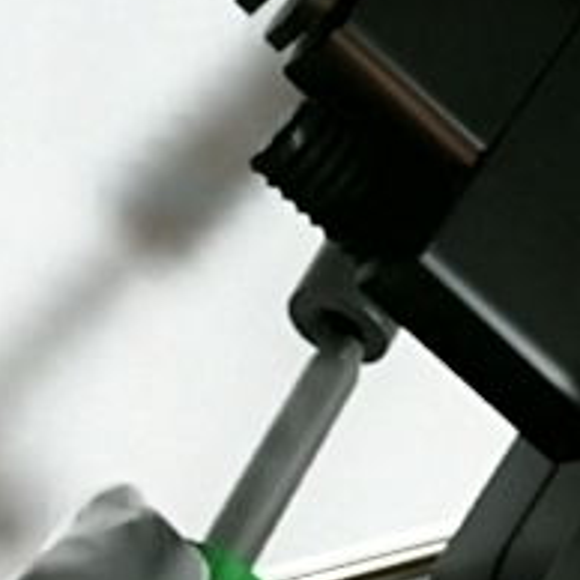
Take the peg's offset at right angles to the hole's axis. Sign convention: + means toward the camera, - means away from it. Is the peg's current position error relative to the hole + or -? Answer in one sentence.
The error is +.
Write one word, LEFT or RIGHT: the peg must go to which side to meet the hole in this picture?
LEFT
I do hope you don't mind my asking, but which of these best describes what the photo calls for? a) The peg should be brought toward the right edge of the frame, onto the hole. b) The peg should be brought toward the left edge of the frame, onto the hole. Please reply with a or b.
b
